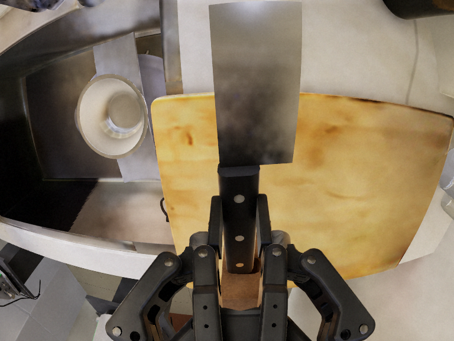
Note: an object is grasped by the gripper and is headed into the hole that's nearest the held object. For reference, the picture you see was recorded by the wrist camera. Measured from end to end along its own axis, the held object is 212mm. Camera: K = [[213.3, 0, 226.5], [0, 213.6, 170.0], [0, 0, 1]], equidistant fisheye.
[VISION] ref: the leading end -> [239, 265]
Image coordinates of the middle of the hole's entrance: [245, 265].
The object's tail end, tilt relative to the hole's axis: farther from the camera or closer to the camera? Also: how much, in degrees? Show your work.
If it were straight, the object would be seen about 39° from end-on
It's seen about 30° from end-on
Its tail end leans 39 - 30 = 9° closer to the camera, so its leading end points farther from the camera
Final answer: 9 degrees closer
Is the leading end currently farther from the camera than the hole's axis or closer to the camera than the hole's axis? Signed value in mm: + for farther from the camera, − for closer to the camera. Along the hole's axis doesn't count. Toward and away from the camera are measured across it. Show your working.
Leading end at [239, 265], hole at [245, 265]
Gap along the axis ≈ 1.5 mm
Pushed straight in, it lands at [239, 266]
Its miss has a component of 0.4 px closer to the camera
Scale that way ≈ 0.75 px/mm
Offset = 0.4 / 0.75 = 0.5 mm
Final answer: -0.5
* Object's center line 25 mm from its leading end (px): [239, 251]
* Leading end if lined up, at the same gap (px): [245, 264]
